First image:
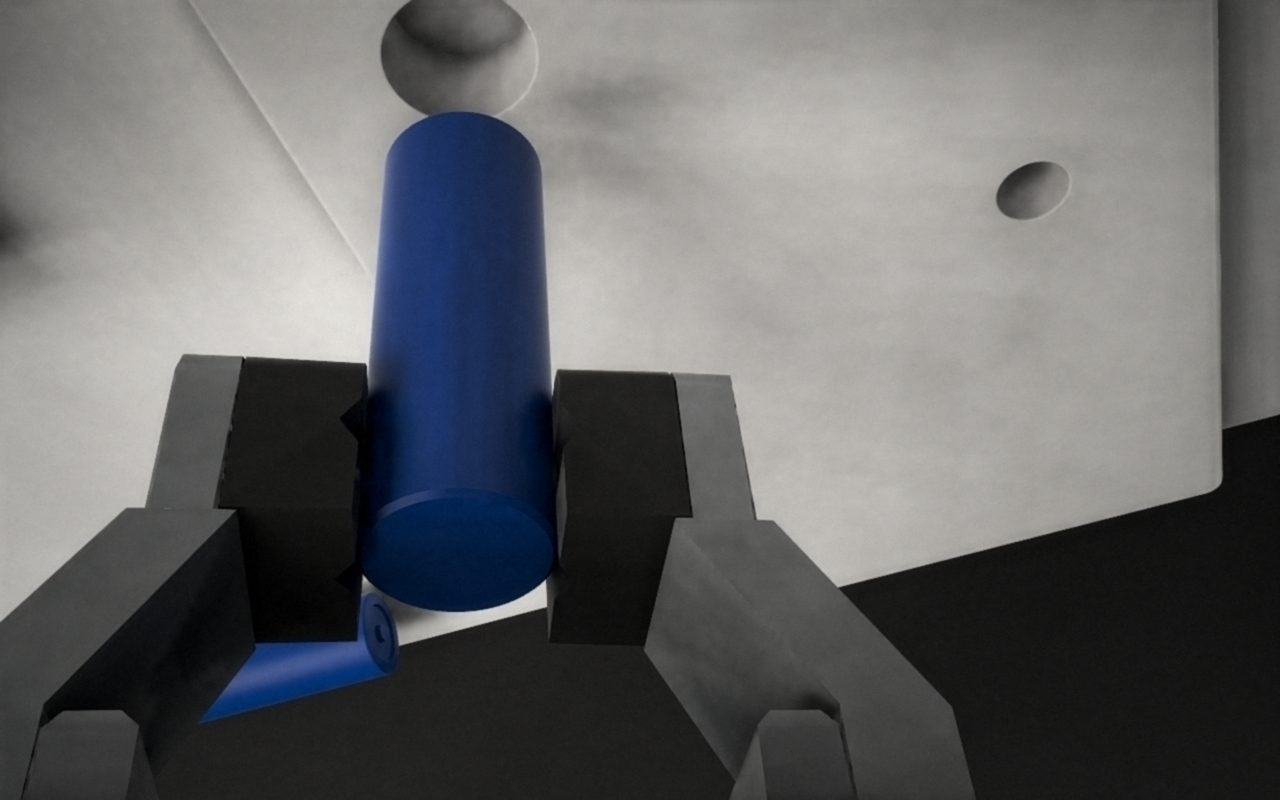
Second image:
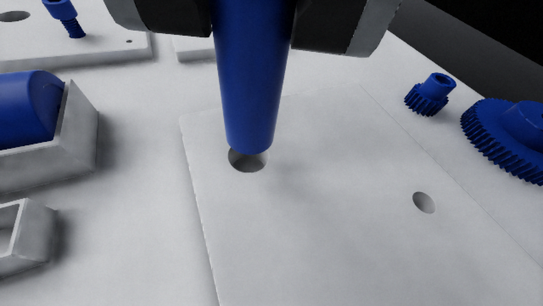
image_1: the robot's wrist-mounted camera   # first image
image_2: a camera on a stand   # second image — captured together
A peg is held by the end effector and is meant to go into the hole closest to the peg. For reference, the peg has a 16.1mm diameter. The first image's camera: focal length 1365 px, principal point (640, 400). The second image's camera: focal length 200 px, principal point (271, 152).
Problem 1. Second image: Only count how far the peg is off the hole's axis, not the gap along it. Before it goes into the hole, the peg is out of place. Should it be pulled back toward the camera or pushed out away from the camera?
Pushed out
